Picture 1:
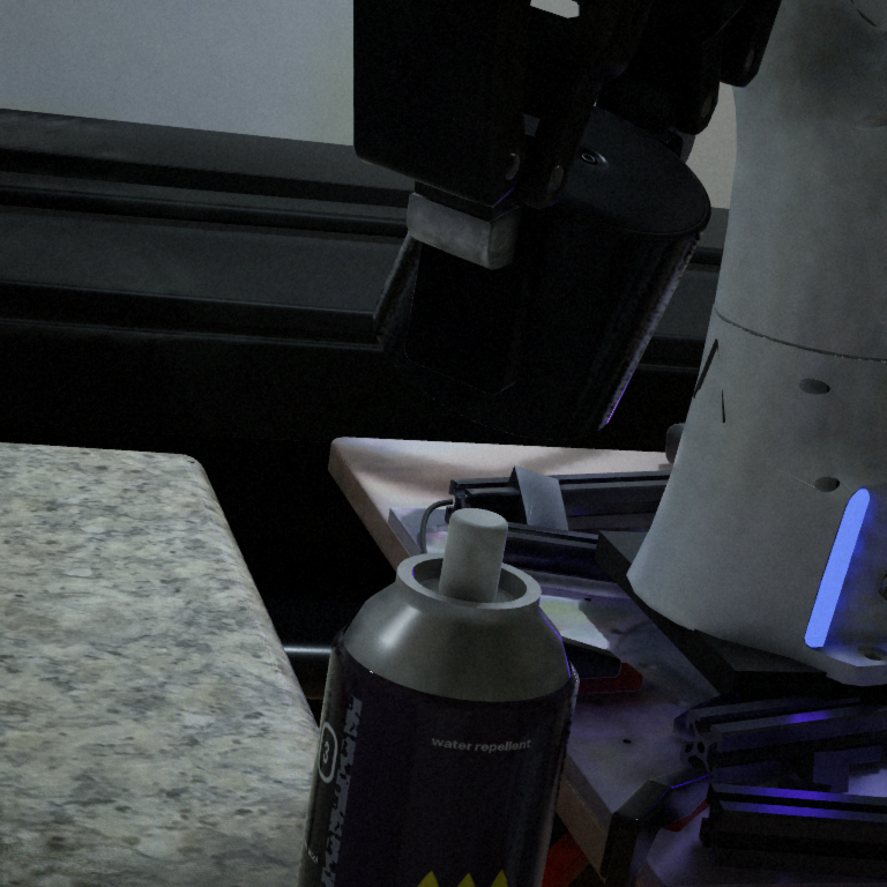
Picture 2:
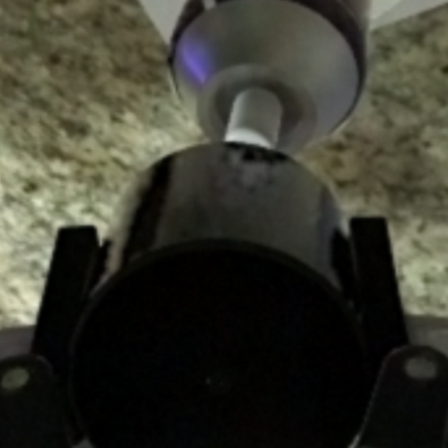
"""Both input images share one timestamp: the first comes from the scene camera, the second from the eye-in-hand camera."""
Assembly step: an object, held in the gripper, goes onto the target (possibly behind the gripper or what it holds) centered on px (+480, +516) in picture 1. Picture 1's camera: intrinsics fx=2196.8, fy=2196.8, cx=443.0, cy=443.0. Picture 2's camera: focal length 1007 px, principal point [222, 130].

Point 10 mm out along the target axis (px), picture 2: [242, 177]
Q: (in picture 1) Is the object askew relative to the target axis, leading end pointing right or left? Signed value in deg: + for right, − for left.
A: -14
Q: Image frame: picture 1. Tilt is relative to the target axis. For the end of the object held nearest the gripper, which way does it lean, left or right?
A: right
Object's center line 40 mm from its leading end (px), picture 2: [220, 359]
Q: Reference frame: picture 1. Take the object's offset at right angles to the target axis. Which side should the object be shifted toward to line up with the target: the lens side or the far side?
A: the lens side
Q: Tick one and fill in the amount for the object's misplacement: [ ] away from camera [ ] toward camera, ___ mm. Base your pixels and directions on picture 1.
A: Away from camera, 1 mm
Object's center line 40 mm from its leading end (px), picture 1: [573, 191]
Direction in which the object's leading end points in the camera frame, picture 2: [0.04, -0.32, 0.95]
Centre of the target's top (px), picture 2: [248, 150]
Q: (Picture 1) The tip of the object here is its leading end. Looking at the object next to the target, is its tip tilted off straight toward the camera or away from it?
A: Its tip is tilted off away from the camera.
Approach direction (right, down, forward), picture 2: [0.15, -0.61, 0.78]
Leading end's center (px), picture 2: [228, 258]
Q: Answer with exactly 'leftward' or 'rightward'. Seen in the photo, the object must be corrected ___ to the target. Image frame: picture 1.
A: rightward
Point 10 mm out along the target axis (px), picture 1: [487, 470]
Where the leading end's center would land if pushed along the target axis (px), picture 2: [249, 158]
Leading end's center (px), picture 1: [495, 357]
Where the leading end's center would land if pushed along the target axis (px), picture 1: [469, 512]
